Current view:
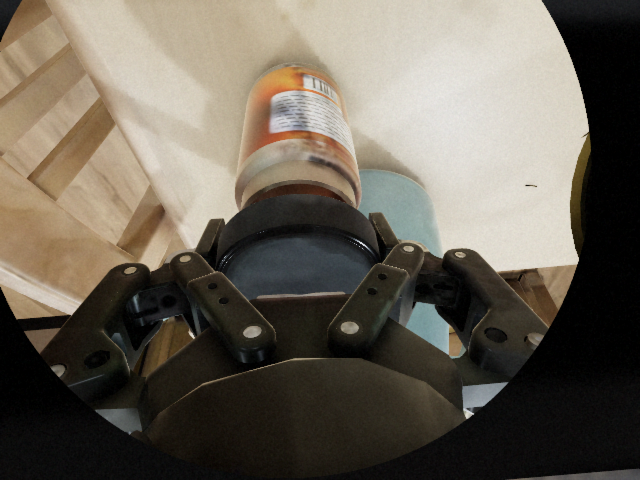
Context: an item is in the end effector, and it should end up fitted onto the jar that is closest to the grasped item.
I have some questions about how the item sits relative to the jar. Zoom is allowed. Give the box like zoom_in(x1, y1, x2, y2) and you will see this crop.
zoom_in(200, 60, 440, 300)
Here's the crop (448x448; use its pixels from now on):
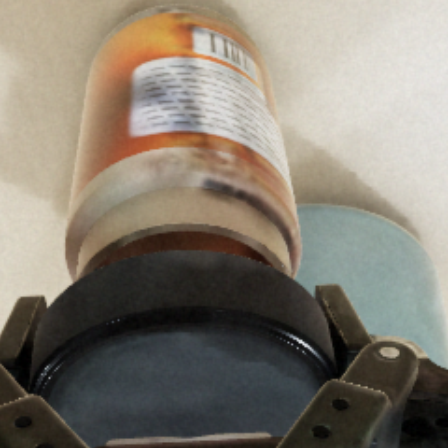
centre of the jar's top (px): (185,308)
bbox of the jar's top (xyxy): [72, 222, 295, 375]
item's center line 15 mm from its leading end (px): (186,406)
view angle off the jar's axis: 47°
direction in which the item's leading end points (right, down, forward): [-0.07, -0.76, 0.64]
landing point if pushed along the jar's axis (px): (182,272)
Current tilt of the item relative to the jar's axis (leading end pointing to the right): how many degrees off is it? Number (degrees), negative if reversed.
-1
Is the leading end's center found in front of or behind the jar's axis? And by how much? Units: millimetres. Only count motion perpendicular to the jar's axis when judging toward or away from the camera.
in front, 15.0 mm
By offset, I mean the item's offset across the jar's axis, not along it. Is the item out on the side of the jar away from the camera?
No
